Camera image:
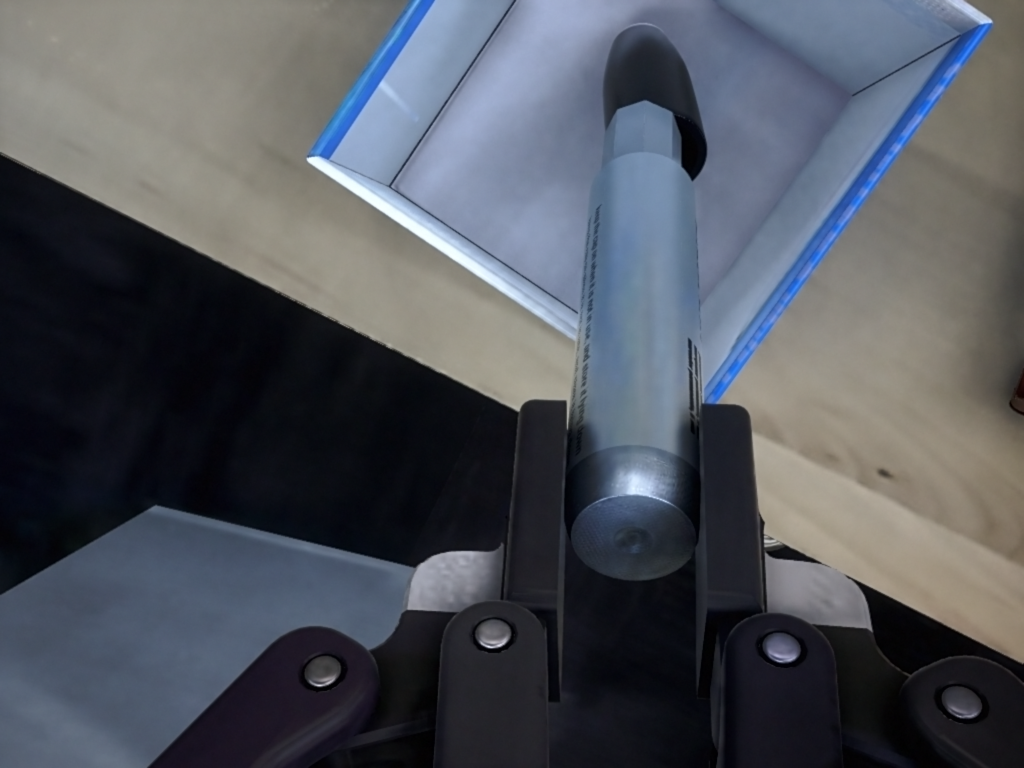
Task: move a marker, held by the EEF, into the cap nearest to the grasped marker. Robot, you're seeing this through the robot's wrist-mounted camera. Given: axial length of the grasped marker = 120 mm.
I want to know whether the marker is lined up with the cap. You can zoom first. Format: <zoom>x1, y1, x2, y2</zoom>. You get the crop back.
<zoom>430, 0, 790, 360</zoom>
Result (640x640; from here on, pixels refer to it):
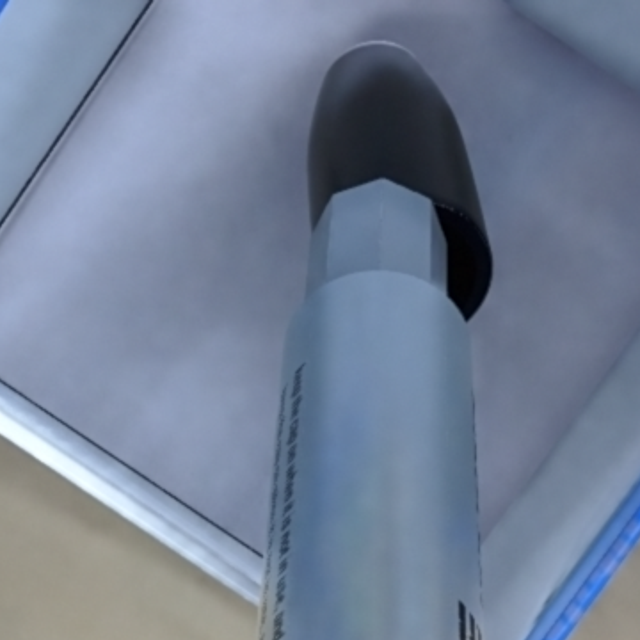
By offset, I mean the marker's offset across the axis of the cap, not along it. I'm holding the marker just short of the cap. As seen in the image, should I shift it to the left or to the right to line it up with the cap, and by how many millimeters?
To the right, 2.5 mm
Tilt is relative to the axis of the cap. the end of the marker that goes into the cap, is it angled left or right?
right
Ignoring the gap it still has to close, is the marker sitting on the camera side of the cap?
Yes
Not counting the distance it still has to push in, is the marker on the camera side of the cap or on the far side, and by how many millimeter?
On the camera side, 8.5 mm.
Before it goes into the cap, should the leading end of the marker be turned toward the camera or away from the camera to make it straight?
toward
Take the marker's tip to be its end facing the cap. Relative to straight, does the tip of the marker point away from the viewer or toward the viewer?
away
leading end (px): (378, 240)
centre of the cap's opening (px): (404, 277)
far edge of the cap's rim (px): (413, 336)
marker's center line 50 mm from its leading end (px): (370, 470)
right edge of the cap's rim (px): (476, 264)
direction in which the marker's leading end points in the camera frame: [0.10, -0.64, 0.76]
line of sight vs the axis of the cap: 33°
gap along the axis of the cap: 3.9 mm
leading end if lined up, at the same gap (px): (407, 295)
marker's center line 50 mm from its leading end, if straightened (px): (416, 499)
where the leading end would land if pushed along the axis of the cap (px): (375, 223)
